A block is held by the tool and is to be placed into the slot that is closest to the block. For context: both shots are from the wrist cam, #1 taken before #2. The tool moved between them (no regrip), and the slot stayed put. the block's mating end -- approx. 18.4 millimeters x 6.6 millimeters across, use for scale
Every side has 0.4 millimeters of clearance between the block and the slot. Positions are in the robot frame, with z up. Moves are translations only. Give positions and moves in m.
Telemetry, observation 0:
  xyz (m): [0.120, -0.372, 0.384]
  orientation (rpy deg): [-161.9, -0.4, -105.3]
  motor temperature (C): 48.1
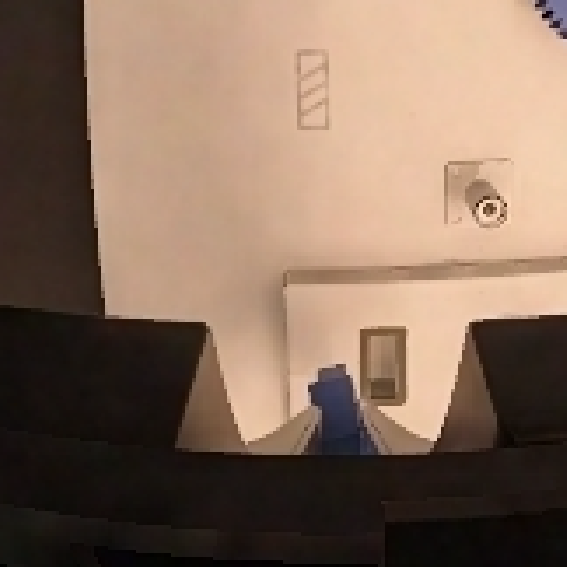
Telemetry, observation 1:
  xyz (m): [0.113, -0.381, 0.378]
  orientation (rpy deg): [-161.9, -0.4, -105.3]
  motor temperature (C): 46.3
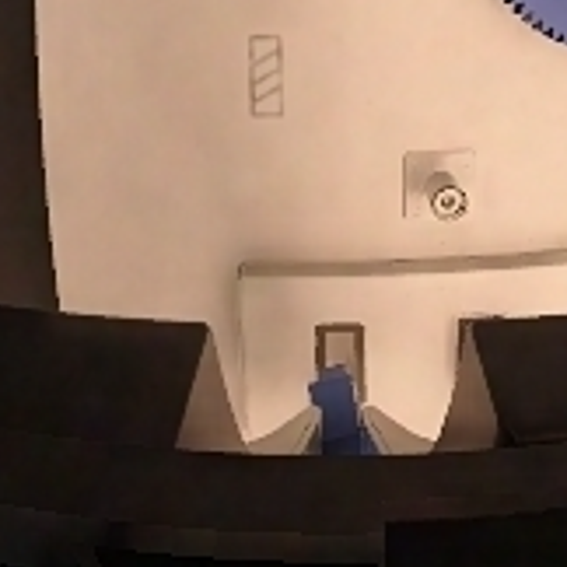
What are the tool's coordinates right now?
[0.113, -0.381, 0.378]
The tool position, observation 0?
[0.120, -0.372, 0.384]
